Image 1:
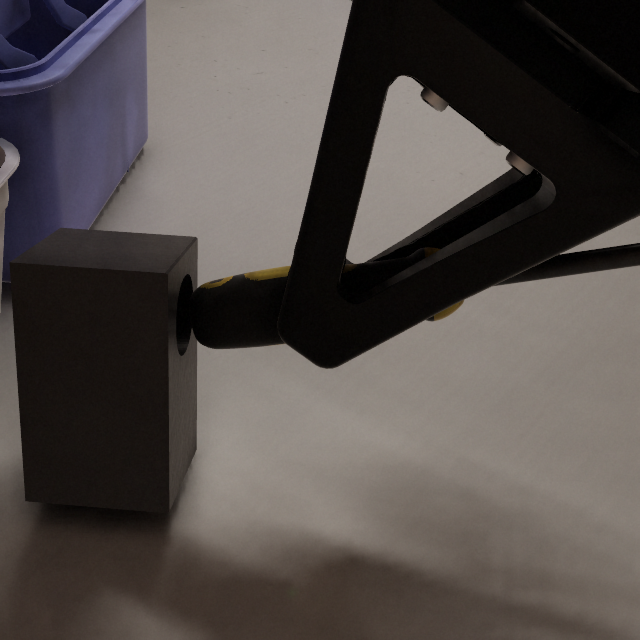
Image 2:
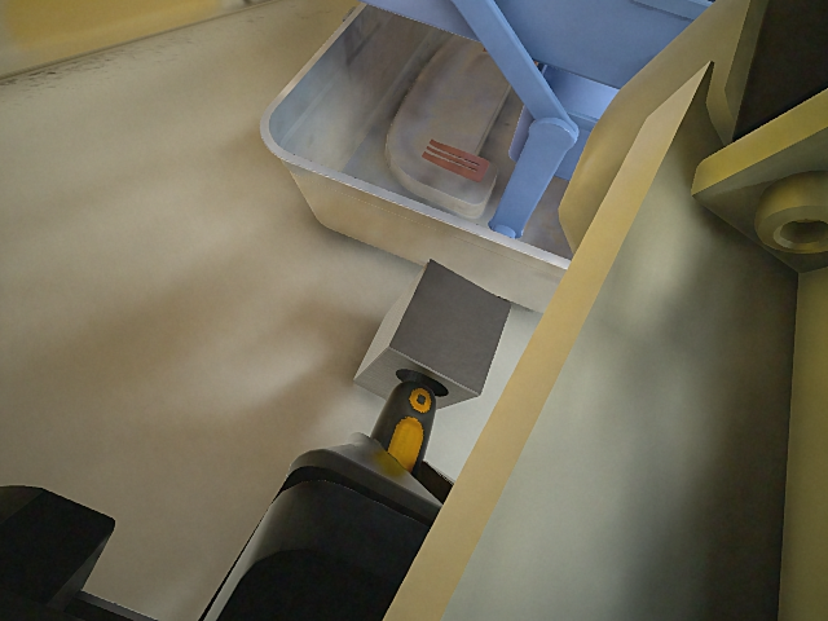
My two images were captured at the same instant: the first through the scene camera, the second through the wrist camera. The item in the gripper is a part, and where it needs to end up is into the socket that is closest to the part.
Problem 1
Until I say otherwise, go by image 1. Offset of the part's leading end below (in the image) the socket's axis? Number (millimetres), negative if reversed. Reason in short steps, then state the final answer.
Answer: Leading end at (192, 318), socket at (185, 314)
Gap along the axis ≈ 1.9 mm
Pushed straight in, it lands at (184, 317)
Its miss has a component of 3.0 px down in the image
Scale that way ≈ 4.3 px/mm
Offset = 3.0 / 4.3 = 0.7 mm
Answer: 0.7
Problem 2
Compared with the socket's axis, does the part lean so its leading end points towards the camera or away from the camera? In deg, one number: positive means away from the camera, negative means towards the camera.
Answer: 4
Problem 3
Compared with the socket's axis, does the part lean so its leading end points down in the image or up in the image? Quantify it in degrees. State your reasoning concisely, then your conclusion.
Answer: Leading end at (192, 318)
50 mm back along its center line: (406, 287)
If it were straight, that would be at (407, 334)
The difference has a component of 45.8 px up in the image
At about 4.4 px/mm, that's 45.8 / 4.4 = 10.4 mm
Its back end leans asin(10.4 / 50) = 12° that way, so its leading end points down in the image
Answer: down, 12°
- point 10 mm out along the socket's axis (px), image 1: (227, 317)
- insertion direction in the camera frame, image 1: [-1.00, -0.07, 0.06]
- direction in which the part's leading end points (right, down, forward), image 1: [-0.98, 0.14, 0.13]
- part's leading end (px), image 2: (417, 388)
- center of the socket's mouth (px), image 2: (421, 383)
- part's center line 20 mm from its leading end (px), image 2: (397, 444)
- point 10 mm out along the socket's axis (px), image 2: (409, 411)
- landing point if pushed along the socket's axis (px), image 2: (419, 382)
